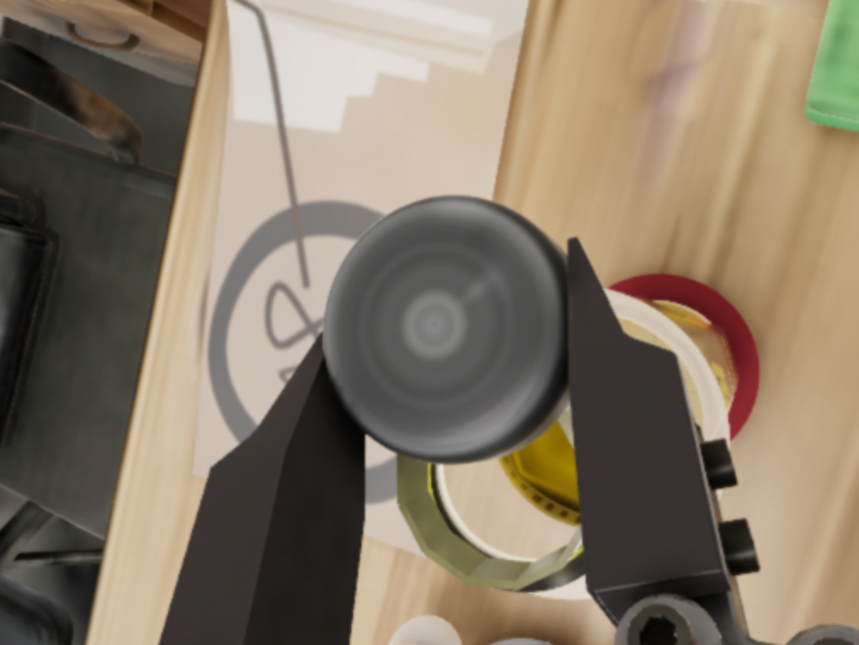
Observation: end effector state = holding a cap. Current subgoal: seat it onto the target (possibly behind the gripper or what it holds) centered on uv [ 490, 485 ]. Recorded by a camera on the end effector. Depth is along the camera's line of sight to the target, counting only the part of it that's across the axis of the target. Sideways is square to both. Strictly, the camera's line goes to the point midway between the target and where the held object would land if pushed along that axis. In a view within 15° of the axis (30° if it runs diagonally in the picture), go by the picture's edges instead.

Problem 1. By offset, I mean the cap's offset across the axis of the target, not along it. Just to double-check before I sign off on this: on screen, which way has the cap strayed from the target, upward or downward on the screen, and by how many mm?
Upward, 24.5 mm

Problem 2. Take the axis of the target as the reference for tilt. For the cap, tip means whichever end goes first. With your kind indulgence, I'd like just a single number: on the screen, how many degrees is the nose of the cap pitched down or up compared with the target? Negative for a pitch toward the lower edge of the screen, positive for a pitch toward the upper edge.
-6°

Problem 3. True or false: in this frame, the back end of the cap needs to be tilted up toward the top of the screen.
False

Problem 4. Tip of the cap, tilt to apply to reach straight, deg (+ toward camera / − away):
4°

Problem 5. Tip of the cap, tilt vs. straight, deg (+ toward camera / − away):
-4°
